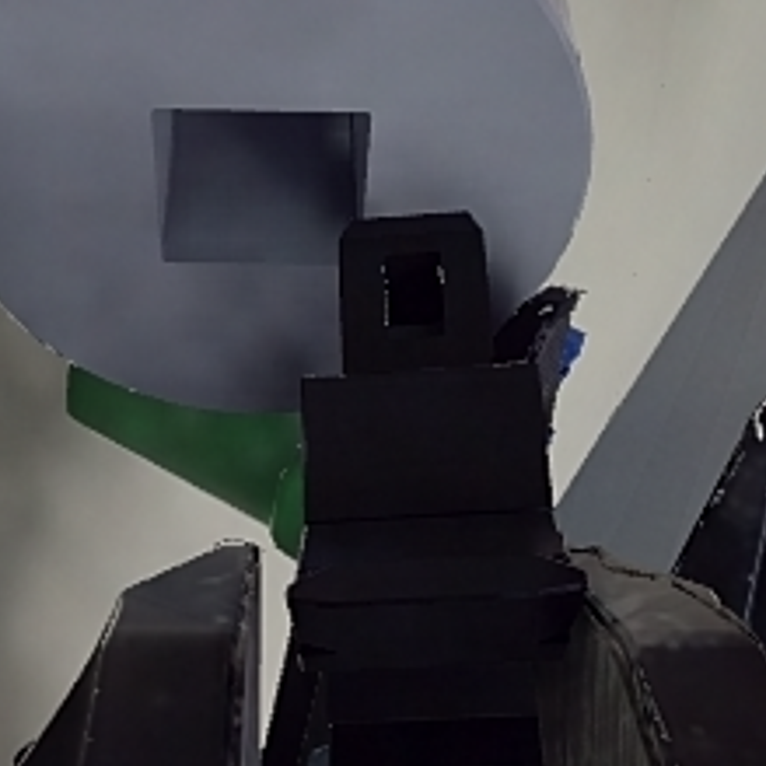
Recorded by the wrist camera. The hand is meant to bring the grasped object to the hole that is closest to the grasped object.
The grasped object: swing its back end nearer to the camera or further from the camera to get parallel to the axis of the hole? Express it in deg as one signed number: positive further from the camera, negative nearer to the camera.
-11.3
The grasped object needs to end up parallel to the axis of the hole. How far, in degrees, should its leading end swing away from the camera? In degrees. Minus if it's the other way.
11.3
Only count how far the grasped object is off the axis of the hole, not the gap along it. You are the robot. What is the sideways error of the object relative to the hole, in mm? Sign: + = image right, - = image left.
+13.1 mm
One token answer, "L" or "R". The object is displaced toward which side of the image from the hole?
R
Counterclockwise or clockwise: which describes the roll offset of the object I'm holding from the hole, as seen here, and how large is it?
Counterclockwise, 7.3°.
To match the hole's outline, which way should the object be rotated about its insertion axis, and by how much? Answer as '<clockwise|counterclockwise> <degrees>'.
clockwise 7.3
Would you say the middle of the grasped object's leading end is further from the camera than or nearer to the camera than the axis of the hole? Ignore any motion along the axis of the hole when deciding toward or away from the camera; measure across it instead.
nearer
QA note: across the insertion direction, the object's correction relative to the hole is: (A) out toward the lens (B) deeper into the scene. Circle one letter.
B
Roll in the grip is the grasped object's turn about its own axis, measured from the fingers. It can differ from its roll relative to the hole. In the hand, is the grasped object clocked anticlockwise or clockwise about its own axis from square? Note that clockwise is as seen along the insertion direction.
anticlockwise
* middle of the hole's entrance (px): (261, 191)
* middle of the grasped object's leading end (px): (410, 243)
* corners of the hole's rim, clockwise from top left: (150, 108), (371, 112), (360, 265), (161, 262)
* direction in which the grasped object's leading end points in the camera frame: [-0.01, -0.90, 0.44]
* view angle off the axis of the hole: 37.8°
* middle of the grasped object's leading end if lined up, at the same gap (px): (260, 263)
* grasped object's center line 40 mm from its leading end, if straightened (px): (442, 623)
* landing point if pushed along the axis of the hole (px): (404, 171)
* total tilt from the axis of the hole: 11.3°
